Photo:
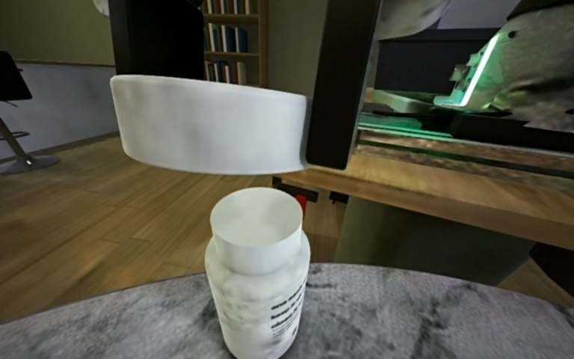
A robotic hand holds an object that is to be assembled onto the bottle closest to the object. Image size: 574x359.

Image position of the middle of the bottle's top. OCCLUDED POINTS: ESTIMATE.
[258, 210]

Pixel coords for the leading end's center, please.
[238, 146]

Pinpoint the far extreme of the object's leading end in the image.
[240, 134]

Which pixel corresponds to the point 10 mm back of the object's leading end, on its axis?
[238, 107]

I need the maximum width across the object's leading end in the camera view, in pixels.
202 px

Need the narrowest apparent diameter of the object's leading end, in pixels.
42 px

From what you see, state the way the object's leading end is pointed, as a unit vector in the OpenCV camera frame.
[-0.10, 0.93, 0.35]

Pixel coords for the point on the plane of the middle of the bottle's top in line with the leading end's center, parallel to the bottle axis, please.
[246, 241]

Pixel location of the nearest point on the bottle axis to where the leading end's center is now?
[255, 130]

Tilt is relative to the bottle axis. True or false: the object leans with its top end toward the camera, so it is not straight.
False

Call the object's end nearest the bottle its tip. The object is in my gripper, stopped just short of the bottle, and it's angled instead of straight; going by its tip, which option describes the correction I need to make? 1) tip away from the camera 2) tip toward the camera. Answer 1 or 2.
1

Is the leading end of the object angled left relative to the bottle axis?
yes

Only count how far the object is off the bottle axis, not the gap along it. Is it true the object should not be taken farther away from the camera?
No

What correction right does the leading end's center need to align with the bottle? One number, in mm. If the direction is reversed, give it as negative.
+5.4

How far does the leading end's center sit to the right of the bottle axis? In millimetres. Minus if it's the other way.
-5.4

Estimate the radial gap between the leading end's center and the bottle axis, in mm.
18.1 mm
